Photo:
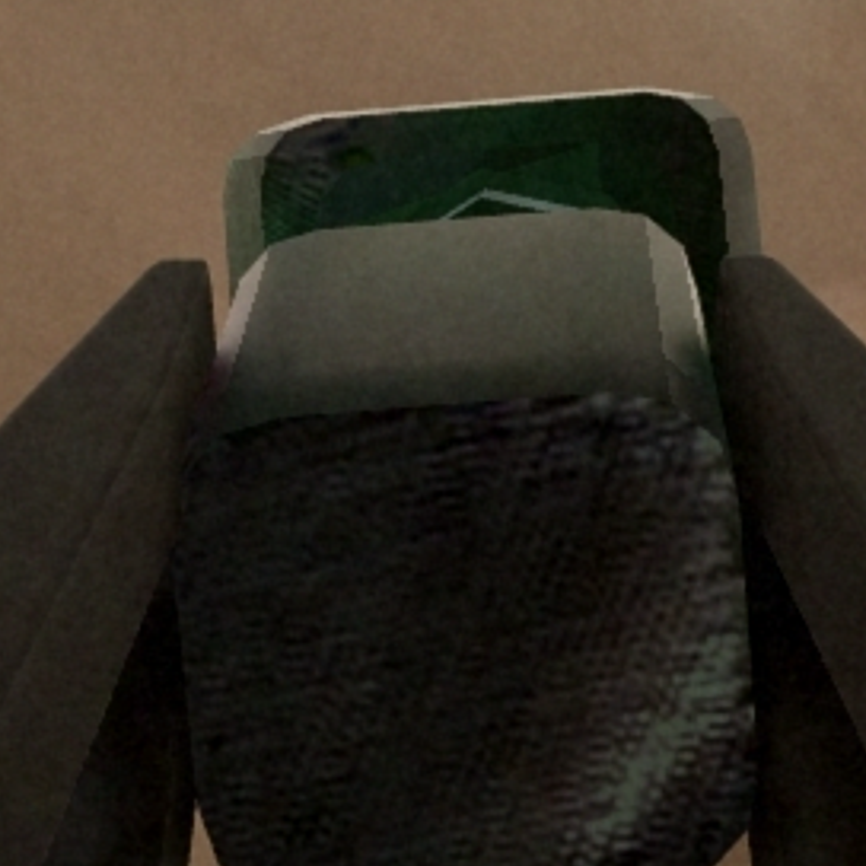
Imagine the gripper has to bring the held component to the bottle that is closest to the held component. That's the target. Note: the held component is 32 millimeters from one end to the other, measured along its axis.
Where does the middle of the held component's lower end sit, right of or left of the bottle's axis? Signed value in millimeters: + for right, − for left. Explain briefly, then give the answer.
Leading end at [475, 434], bottle at [513, 340]
Gap along the axis ≈ 6.5 mm
Pushed straight on, it lands at [474, 425]
Its miss has a component of 39.6 px left
Scale that way ≈ 14.56 px/mm
Offset = 39.6 / 14.56 = 2.7 mm
So: -2.7
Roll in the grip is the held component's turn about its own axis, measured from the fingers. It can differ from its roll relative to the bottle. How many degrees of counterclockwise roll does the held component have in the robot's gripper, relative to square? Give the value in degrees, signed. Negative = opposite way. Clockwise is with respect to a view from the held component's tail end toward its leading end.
+5
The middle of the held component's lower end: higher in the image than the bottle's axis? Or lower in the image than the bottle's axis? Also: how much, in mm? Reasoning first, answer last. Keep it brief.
Leading end at [475, 434], bottle at [513, 340]
Gap along the axis ≈ 6.5 mm
Pushed straight on, it lands at [474, 425]
Its miss has a component of 85.0 px down in the image
Scale that way ≈ 14.84 px/mm
Offset = 85.0 / 14.84 = 5.7 mm
So: Lower, 5.7 mm
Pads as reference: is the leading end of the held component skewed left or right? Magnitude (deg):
Right, 2°
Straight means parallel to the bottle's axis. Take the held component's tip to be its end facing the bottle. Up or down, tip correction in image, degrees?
Down 14°
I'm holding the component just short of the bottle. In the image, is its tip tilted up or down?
Up
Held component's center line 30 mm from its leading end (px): [466, 639]
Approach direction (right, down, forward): [0.00, 0.14, 0.99]
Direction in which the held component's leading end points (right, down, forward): [0.02, -0.11, 0.99]
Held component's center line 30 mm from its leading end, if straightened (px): [480, 491]
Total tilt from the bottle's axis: 14°
